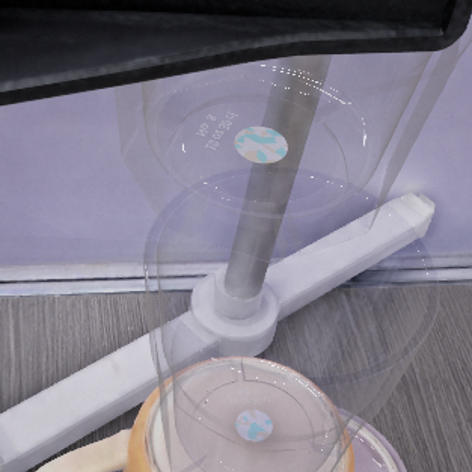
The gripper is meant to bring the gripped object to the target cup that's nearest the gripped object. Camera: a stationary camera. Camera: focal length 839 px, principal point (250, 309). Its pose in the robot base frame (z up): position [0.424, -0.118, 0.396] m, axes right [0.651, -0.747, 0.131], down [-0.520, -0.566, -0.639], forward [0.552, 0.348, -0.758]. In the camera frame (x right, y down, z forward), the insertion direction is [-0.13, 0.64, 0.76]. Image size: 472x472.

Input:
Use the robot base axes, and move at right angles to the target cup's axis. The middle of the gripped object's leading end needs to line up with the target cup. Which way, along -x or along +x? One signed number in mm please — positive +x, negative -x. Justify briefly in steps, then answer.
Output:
Move right ≈ 14.9 mm, along [0.52, -0.85, 0.00]
Move to the far side ≈ -0.3 mm, along [0.85, 0.52, 0.00]
x: 14.9 × 0.52 + -0.3 × 0.85 = 7.5 mm
=> 7.5
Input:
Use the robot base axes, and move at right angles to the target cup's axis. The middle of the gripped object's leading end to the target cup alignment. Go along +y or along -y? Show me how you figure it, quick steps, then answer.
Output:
Move right ≈ 14.9 mm, along [0.52, -0.85, 0.00]
Move to the far side ≈ -0.3 mm, along [0.85, 0.52, 0.00]
y: 14.9 × -0.85 + -0.3 × 0.52 = -12.8 mm
=> -y
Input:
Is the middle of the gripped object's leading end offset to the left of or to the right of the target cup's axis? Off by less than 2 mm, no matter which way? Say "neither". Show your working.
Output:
Lower end at (257, 161), target cup at (293, 264)
Gap along the axis ≈ 32.6 mm
Pushed straight in, it lands at (241, 252)
Its miss has a component of 53.3 px left
Scale that way ≈ 3.58 px/mm
Offset = 53.3 / 3.58 = 14.9 mm
=> Left
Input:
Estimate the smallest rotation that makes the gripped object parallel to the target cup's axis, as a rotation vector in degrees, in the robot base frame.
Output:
[-2, 2, 0]
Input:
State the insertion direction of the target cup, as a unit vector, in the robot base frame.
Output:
[0.00, 0.00, -1.00]
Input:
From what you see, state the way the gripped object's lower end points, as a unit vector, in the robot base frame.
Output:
[0.04, 0.04, -1.00]
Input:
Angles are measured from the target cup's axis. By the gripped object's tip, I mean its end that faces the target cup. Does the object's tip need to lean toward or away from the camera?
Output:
It needs to lean toward the camera.
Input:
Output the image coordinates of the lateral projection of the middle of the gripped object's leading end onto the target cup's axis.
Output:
(315, 175)
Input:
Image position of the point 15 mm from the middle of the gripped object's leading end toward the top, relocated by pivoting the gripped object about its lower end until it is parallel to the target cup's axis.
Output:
(266, 112)
